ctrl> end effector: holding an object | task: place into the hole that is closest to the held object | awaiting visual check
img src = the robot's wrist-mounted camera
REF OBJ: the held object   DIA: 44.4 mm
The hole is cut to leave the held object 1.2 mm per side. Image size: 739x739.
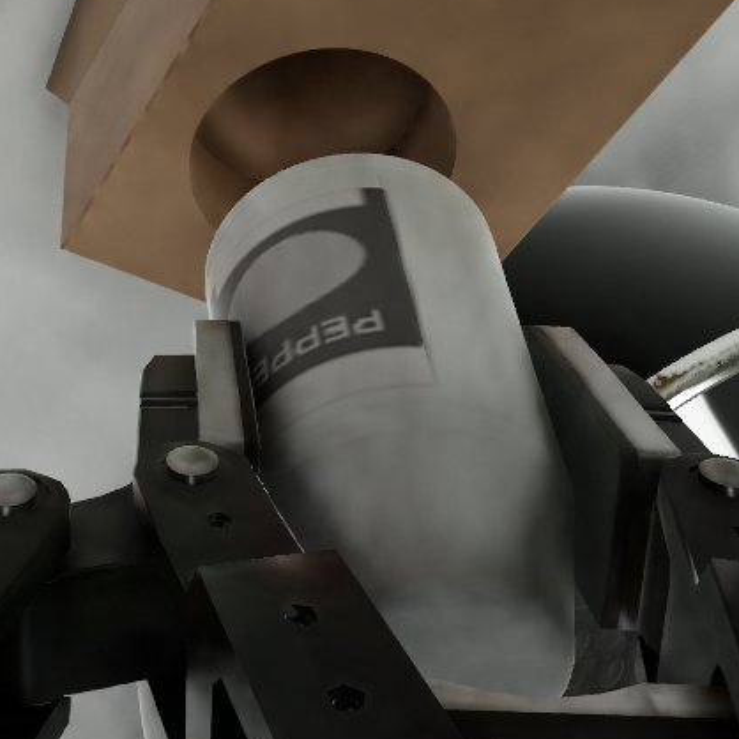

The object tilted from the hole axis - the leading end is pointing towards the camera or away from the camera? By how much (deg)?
Away, 5 degrees
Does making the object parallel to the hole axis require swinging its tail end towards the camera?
No
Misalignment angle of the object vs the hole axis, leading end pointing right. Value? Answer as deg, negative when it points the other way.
0
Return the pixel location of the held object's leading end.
x=347, y=274
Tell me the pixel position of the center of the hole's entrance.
x=321, y=163
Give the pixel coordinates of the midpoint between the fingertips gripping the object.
x=369, y=383
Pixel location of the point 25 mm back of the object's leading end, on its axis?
x=373, y=384
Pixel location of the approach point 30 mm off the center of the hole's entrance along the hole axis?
x=348, y=276
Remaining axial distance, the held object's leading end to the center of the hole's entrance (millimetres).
29.4 mm
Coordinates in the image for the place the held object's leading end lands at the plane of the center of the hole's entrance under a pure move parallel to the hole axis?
x=321, y=163
